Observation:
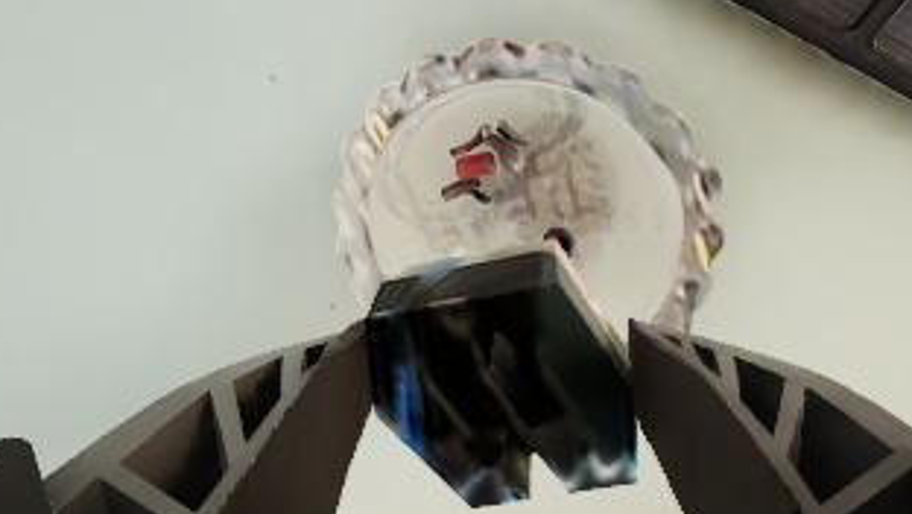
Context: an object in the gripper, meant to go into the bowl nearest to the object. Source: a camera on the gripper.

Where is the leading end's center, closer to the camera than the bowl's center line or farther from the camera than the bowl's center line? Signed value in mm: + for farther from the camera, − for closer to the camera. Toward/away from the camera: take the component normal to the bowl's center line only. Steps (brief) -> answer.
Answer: Leading end at (509, 352), bowl at (519, 246)
Gap along the axis ≈ 19.6 mm
Pushed straight in, it lands at (524, 296)
Its miss has a component of 46.6 px farther from the camera
Scale that way ≈ 3.63 px/mm
Offset = 46.6 / 3.63 = 12.8 mm
Answer: 12.8
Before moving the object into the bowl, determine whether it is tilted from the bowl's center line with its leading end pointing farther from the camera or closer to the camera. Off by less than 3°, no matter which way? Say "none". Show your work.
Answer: Leading end at (509, 352)
10 mm back along its center line: (510, 385)
If it were straight, that would be at (500, 387)
The difference has a component of 4.2 px closer to the camera
At about 3.9 px/mm, that's 4.2 / 3.9 = 1.1 mm
Its tail end leans asin(1.1 / 10) = 6° that way, so its leading end points farther from the camera
Answer: Farther
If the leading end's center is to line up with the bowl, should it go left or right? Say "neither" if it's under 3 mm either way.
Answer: Left
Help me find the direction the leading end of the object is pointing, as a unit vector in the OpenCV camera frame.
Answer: [-0.03, -0.38, 0.92]
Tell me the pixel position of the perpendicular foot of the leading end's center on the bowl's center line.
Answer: (504, 298)
